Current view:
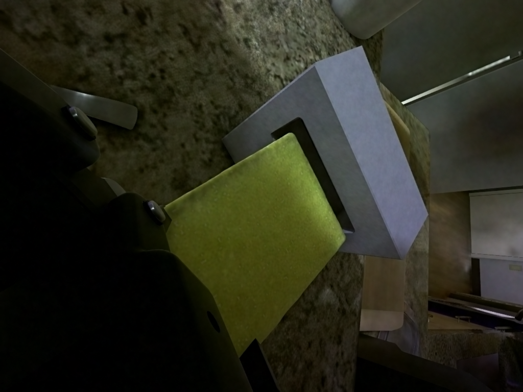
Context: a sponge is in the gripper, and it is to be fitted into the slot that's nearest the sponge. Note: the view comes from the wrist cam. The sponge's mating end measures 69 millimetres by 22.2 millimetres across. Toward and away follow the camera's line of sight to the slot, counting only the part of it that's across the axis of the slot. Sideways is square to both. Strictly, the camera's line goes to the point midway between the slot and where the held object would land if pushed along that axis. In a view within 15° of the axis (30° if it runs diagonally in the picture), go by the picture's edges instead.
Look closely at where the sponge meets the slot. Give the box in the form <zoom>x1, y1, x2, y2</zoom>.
<zoom>140, 30, 400, 290</zoom>
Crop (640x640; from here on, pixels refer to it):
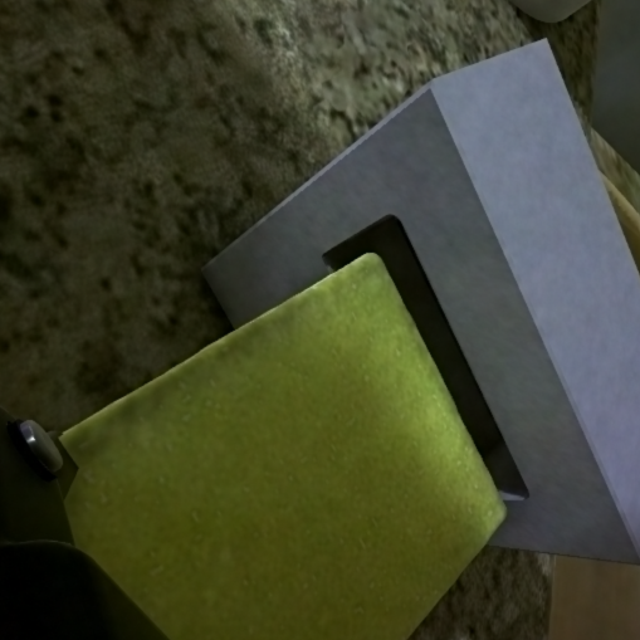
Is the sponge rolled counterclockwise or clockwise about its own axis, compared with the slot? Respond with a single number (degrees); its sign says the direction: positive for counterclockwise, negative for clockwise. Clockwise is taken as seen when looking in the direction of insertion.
1
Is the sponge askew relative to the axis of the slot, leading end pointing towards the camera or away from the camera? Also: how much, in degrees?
0°
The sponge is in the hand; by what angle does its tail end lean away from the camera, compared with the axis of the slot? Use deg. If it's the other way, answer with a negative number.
0
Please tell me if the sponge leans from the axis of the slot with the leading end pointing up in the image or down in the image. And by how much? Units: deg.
0°
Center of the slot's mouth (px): (424, 374)
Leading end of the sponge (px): (416, 392)
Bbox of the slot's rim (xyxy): [320, 210, 535, 501]
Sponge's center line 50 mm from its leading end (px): (264, 524)
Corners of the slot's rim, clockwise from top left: (320, 254), (395, 210), (535, 501), (446, 497)
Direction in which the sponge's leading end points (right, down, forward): [0.69, -0.52, 0.51]
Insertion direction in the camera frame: [0.69, -0.51, 0.51]
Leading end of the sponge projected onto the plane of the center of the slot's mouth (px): (430, 381)
